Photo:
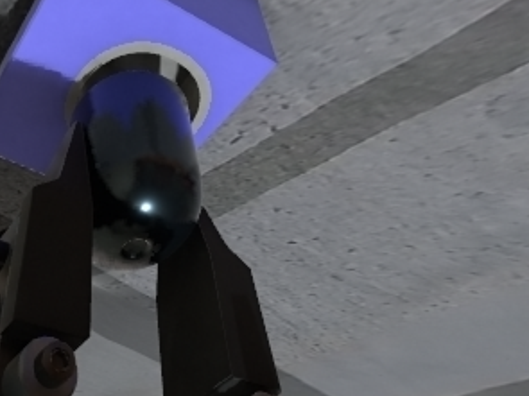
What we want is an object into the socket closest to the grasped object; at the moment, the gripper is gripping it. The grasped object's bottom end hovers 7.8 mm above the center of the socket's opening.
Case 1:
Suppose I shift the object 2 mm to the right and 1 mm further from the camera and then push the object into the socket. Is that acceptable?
No. Tilt the object's back end 6 degrees to the left, pivoting on its leading end. Then make that move, and push it straight in.
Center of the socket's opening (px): (136, 108)
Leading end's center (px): (128, 121)
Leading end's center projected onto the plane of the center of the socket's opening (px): (129, 104)
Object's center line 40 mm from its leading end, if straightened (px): (117, 241)
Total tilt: 6 degrees
